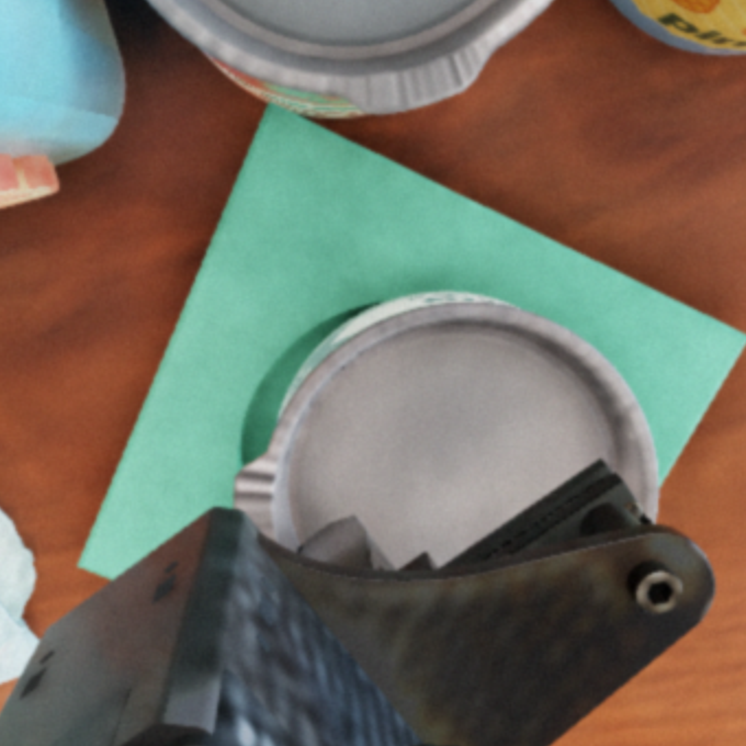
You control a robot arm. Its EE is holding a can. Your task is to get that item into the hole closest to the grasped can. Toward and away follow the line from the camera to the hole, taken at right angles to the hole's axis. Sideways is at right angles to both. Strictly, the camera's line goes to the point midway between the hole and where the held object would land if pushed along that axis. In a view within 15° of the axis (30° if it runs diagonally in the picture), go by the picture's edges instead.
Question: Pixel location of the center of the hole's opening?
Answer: [401, 466]

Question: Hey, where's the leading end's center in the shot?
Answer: [438, 460]

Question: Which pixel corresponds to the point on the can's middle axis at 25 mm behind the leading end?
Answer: [455, 496]

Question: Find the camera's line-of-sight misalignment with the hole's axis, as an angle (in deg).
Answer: 18°

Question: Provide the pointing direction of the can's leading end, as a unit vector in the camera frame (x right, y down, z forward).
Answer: [0.01, -0.28, 0.96]

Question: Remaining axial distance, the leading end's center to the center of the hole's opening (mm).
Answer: 7.5 mm

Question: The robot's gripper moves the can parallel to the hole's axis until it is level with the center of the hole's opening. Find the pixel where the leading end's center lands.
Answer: [434, 450]

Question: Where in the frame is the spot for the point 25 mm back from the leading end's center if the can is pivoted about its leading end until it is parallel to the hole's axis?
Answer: [457, 502]

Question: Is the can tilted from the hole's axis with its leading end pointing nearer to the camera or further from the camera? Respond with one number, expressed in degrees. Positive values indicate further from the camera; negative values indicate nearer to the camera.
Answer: 3

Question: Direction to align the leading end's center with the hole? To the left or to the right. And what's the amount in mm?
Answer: Left, 7.3 mm

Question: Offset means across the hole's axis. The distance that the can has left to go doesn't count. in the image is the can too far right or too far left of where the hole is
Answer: too far right

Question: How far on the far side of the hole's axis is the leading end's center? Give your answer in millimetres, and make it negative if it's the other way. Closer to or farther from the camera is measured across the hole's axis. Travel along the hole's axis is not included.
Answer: -0.7

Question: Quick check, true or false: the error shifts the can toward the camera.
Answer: True
